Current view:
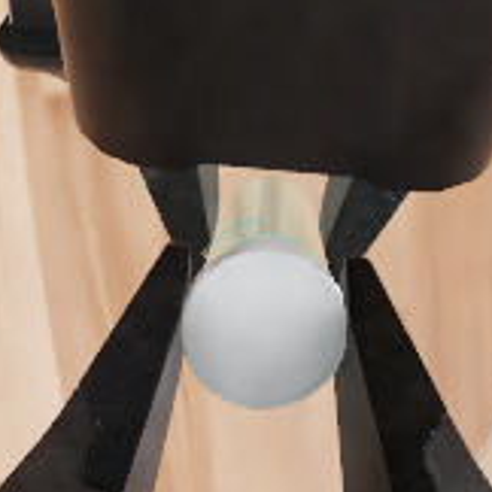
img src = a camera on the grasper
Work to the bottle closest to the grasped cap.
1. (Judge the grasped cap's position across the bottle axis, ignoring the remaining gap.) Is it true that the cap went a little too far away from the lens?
Yes

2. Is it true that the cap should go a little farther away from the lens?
No

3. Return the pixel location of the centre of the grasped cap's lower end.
(263, 321)

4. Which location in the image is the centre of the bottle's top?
(265, 296)

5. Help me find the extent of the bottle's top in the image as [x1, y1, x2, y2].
[199, 232, 332, 358]

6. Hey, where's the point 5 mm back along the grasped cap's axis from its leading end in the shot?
(264, 329)

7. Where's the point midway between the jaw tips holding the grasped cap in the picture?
(265, 270)

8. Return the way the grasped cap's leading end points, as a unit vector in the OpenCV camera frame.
[0.03, -0.06, 1.00]

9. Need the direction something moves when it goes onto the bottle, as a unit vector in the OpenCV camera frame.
[0.05, -0.11, 0.99]

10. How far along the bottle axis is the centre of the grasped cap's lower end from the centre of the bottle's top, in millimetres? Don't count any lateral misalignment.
8.5 mm

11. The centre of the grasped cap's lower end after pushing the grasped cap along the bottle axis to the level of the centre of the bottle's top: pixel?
(263, 305)

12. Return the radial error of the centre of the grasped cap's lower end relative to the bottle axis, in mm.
1.6 mm
